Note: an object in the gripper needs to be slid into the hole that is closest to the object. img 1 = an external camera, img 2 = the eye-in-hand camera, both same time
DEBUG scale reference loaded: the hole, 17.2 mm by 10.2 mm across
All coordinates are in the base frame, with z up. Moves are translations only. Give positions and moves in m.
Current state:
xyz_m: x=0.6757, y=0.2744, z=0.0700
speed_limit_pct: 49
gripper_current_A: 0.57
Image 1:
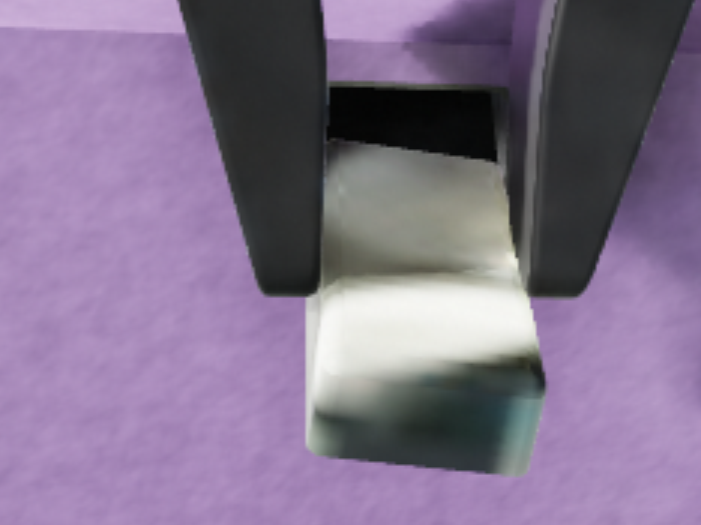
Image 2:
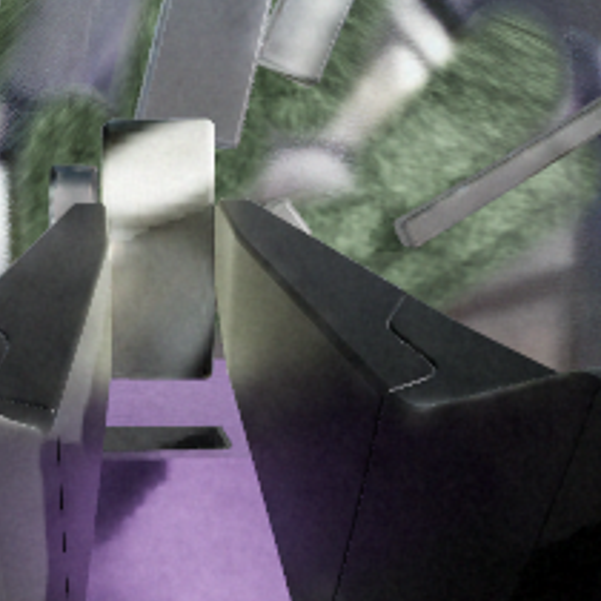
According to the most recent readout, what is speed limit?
49%
